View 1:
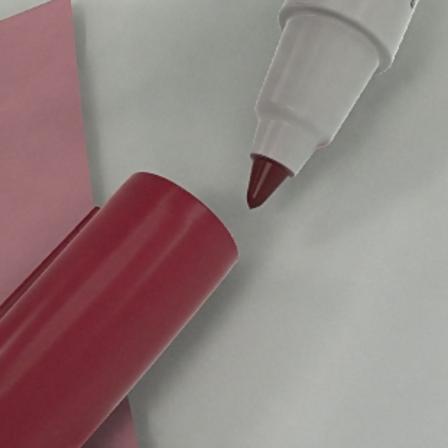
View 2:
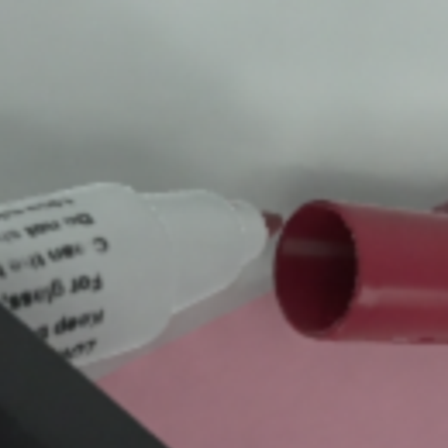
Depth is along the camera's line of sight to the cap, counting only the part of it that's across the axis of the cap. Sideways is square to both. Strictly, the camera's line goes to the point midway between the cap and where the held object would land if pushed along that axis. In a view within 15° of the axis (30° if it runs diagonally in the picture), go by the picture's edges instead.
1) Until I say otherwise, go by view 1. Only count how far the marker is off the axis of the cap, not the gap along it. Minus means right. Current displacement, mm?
-5.3 mm
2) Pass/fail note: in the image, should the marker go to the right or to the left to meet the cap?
To the left
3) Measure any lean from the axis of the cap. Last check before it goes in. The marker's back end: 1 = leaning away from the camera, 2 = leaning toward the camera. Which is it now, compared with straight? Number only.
2
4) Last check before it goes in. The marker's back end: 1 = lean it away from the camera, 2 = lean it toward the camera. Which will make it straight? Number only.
1
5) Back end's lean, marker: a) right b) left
b
